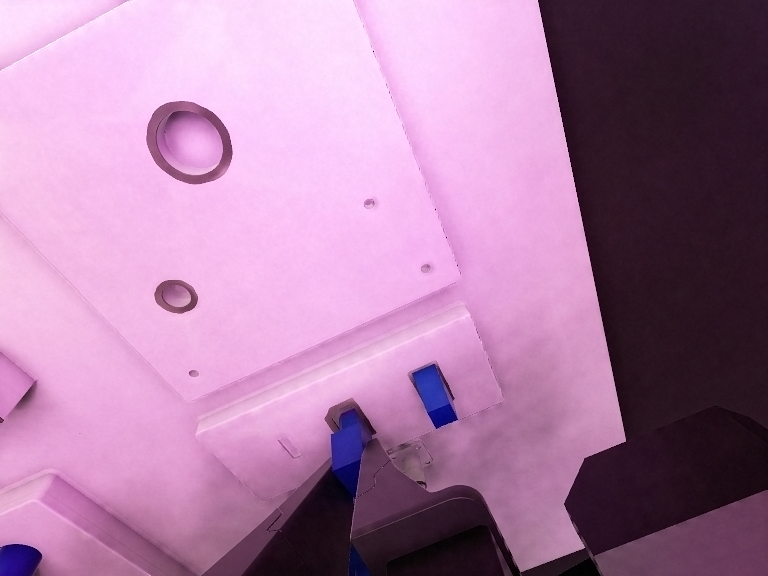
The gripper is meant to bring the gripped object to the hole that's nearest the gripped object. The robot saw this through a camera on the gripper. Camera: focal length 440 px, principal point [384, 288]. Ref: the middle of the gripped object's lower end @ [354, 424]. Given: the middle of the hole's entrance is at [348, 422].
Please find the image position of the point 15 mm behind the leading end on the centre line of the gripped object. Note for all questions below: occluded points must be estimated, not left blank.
[357, 454]
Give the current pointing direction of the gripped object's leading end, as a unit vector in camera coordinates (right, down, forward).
[-0.14, -0.49, 0.86]
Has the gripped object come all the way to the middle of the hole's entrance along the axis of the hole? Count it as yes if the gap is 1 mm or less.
Yes
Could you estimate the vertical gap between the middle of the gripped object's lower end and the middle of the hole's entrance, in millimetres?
0.7
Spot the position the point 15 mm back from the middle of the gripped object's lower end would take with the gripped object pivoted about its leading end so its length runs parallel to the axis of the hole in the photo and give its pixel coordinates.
[357, 454]
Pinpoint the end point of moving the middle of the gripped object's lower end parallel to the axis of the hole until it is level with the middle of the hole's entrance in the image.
[354, 423]
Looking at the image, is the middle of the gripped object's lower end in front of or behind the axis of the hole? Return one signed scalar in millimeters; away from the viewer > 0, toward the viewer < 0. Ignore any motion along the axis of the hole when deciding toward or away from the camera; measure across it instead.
0.5
